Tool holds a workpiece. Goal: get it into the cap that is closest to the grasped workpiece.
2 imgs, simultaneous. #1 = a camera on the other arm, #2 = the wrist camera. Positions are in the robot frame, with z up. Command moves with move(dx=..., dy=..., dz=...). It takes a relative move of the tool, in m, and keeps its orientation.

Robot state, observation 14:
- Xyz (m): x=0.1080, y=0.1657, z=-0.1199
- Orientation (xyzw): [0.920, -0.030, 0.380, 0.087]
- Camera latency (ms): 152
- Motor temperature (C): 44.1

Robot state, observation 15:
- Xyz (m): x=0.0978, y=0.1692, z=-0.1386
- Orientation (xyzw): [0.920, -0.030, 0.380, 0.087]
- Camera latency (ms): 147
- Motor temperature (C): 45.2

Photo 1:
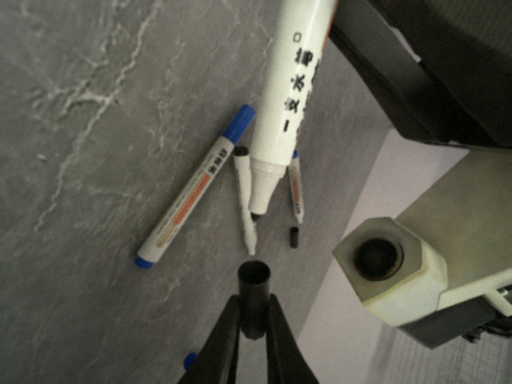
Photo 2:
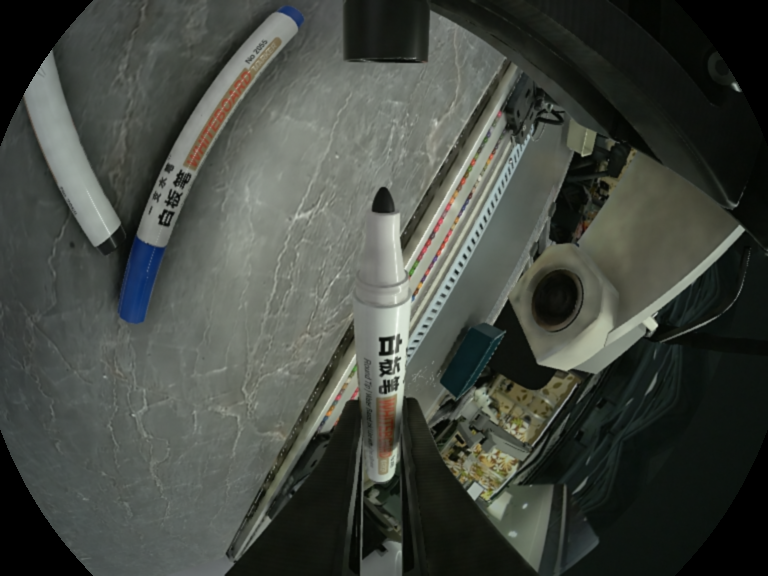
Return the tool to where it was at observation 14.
move(dx=0.0102, dy=-0.0035, dz=0.0187)

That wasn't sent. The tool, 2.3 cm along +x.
move(dx=0.0230, dy=0.0000, dz=0.0000)
